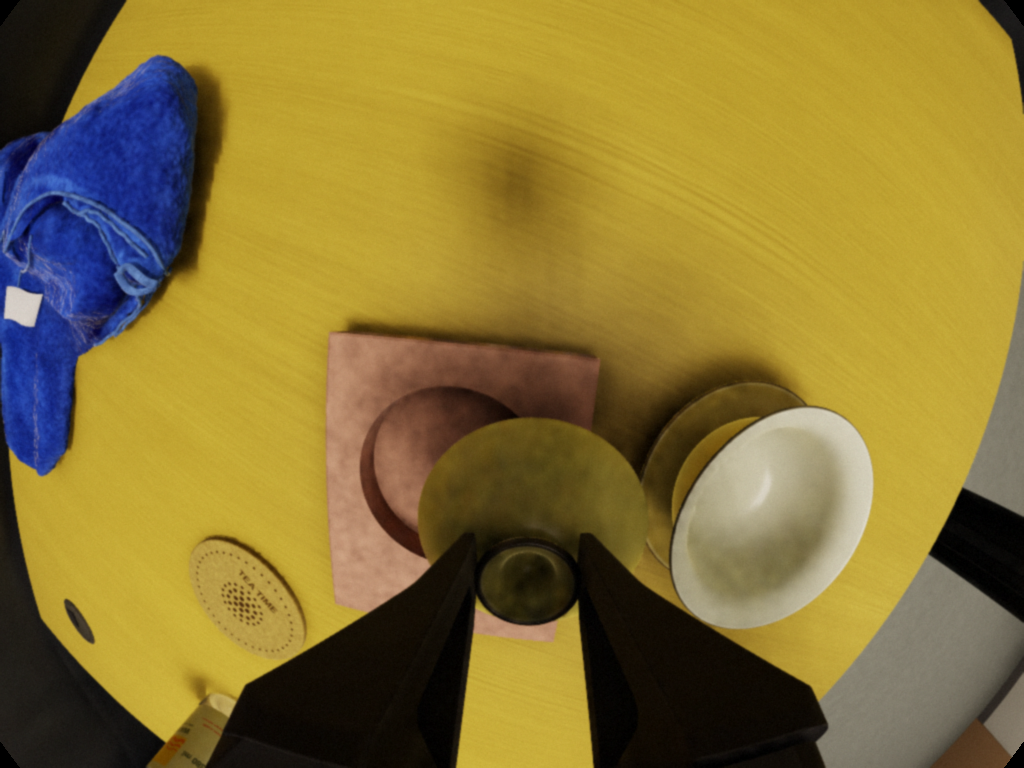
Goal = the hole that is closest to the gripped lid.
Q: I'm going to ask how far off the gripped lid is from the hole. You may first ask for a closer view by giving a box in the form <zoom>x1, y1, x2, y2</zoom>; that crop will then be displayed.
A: <zoom>310, 178, 900, 768</zoom>
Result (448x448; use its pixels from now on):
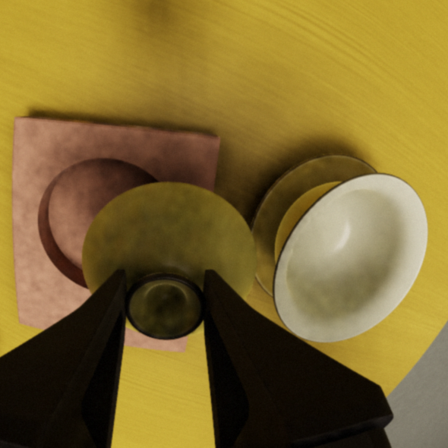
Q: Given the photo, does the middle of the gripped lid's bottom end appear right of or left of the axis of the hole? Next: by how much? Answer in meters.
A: 0.0338 m right
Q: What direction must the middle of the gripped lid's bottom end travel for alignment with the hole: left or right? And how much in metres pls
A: 0.0338 m left
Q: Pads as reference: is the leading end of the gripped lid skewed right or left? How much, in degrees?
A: 3° right
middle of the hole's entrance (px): [105, 231]
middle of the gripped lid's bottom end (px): [168, 267]
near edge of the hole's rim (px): [125, 161]
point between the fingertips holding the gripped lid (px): [165, 282]
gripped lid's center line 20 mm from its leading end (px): [166, 291]
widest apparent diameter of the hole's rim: 145 px
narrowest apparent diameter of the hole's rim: 131 px
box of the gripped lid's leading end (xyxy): [82, 181, 256, 335]
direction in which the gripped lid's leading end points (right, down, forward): [0.08, -0.13, 0.99]
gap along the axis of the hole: 0.0350 m
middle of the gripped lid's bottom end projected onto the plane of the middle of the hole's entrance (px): [170, 237]
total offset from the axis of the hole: 0.0347 m
